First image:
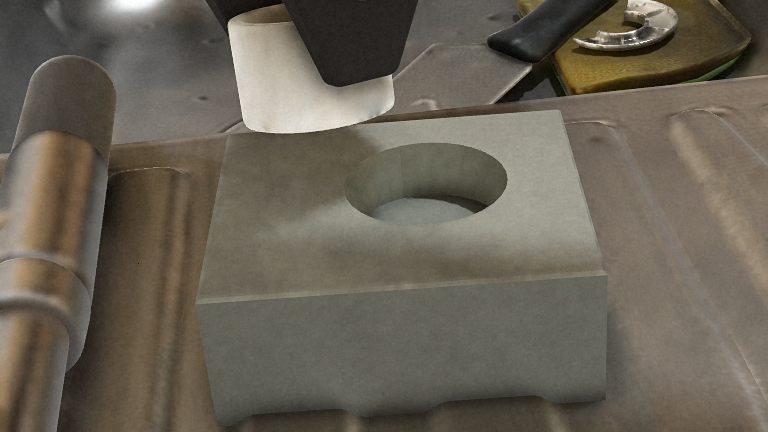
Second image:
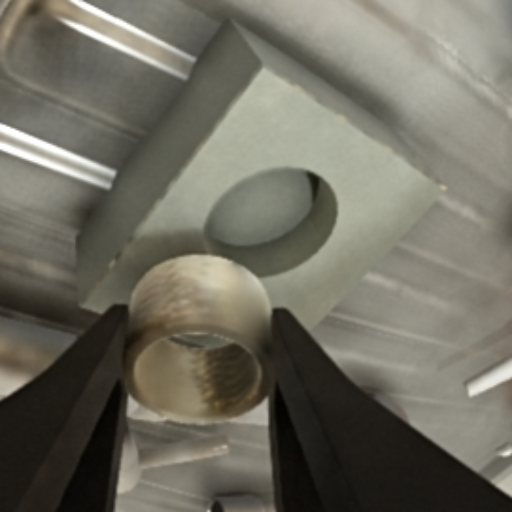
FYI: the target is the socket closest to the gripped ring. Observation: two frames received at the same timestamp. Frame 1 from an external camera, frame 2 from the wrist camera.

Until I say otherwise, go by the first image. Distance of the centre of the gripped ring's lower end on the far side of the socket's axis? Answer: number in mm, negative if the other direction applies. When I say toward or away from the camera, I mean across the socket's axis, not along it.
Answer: 9.8
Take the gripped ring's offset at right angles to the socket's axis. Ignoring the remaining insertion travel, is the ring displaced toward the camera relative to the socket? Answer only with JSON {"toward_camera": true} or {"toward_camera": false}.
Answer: {"toward_camera": false}
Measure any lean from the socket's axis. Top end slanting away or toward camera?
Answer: away
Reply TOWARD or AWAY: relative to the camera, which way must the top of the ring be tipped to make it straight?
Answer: TOWARD
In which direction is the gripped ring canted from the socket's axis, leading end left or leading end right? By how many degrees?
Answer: right, 2.3°
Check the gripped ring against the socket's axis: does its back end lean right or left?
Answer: left
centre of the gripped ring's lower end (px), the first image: [319, 114]
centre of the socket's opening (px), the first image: [425, 181]
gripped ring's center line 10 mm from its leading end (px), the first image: [312, 63]
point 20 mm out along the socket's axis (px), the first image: [418, 87]
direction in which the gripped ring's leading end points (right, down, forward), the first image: [0.13, 0.95, 0.30]
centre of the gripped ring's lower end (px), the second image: [200, 308]
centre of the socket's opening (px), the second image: [272, 226]
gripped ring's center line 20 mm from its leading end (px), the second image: [197, 378]
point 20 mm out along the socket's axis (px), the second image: [301, 288]
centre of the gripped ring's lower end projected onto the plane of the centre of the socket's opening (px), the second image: [190, 272]
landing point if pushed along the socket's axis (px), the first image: [325, 166]
